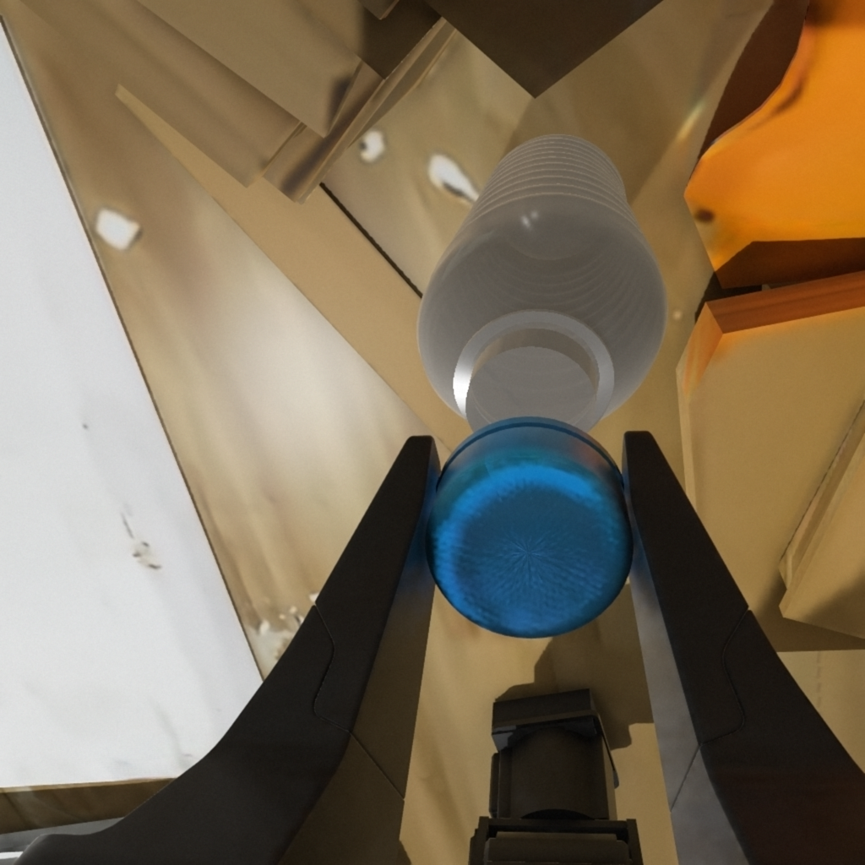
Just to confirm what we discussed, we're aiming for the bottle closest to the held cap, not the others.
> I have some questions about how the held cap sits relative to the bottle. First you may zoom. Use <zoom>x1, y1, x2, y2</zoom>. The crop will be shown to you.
<zoom>350, 260, 800, 710</zoom>
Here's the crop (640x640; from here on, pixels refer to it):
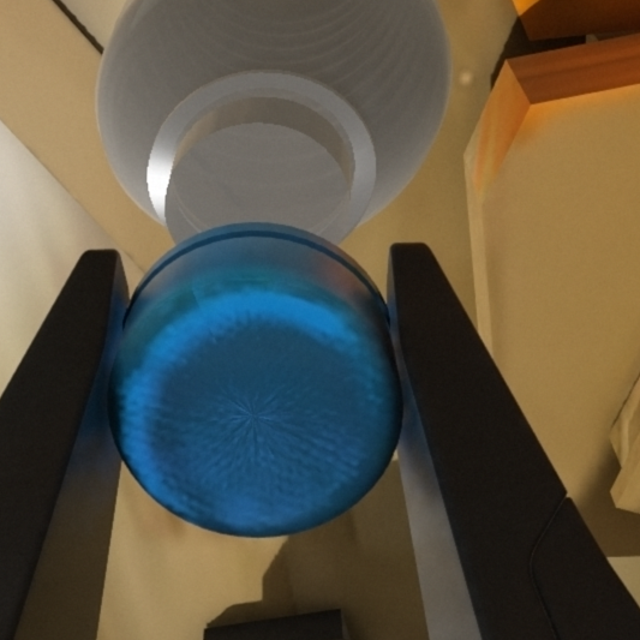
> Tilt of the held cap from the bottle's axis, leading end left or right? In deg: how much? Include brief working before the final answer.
Leading end at (256, 352)
10 mm back along its center line: (255, 390)
If it were straight, that would be at (255, 402)
The difference has a component of 0.9 px left
At about 9.22 px/mm, that's 0.9 / 9.22 = 0.1 mm
Its rear end leans asin(0.1 / 10) = 1° that way, so its leading end points right
So: 1° right
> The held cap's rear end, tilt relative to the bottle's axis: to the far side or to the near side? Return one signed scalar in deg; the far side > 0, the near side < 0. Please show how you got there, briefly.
Leading end at (256, 352)
10 mm back along its center line: (255, 390)
If it were straight, that would be at (255, 402)
The difference has a component of 11.9 px to the near side
At about 7.49 px/mm, that's 11.9 / 7.49 = 1.6 mm
Its rear end leans asin(1.6 / 10) = 9° that way, so its leading end points to the far side
So: -9
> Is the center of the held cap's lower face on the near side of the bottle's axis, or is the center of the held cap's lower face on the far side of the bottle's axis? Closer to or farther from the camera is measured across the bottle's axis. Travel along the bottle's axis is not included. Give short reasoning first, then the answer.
Leading end at (256, 352), bottle at (256, 208)
Gap along the axis ≈ 33.8 mm
Pushed straight on, it lands at (257, 219)
Its miss has a component of 11.8 px to the far side
Scale that way ≈ 6.29 px/mm
Offset = 11.8 / 6.29 = 1.9 mm
So: far side
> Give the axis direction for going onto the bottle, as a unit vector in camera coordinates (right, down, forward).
[0.11, -0.48, 0.87]
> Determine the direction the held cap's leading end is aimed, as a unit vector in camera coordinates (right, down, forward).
[0.12, -0.33, 0.94]
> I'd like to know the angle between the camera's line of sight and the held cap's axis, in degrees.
24
